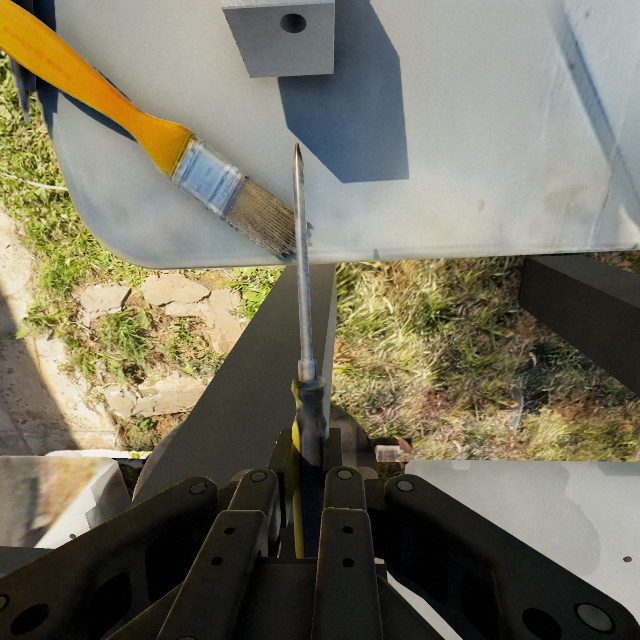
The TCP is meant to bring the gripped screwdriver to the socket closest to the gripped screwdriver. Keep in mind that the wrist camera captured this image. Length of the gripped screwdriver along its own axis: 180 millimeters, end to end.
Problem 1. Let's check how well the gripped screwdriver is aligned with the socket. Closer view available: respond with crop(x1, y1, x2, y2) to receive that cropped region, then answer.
crop(180, 0, 440, 260)
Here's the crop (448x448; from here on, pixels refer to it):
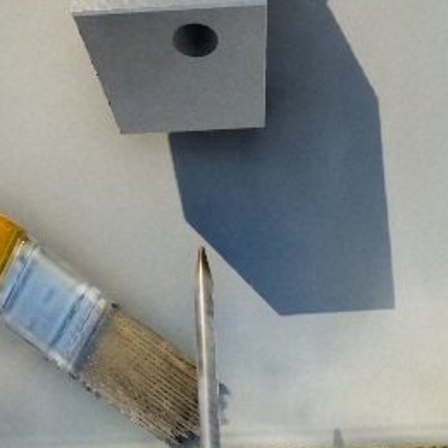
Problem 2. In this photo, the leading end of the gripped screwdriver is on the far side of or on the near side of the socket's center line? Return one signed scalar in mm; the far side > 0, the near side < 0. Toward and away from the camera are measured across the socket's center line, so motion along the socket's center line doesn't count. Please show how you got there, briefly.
Leading end at (201, 246), socket at (195, 40)
Gap along the axis ≈ 36.5 mm
Pushed straight in, it lands at (194, 60)
Its miss has a component of 19.4 px to the far side
Scale that way ≈ 3.47 px/mm
Offset = 19.4 / 3.47 = 5.6 mm
Final answer: 5.6
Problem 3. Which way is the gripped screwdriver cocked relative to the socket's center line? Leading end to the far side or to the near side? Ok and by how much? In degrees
Near side, 1°
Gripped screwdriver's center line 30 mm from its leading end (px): (207, 388)
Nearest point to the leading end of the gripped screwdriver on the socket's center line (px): (203, 236)
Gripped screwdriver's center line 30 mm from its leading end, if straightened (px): (207, 388)
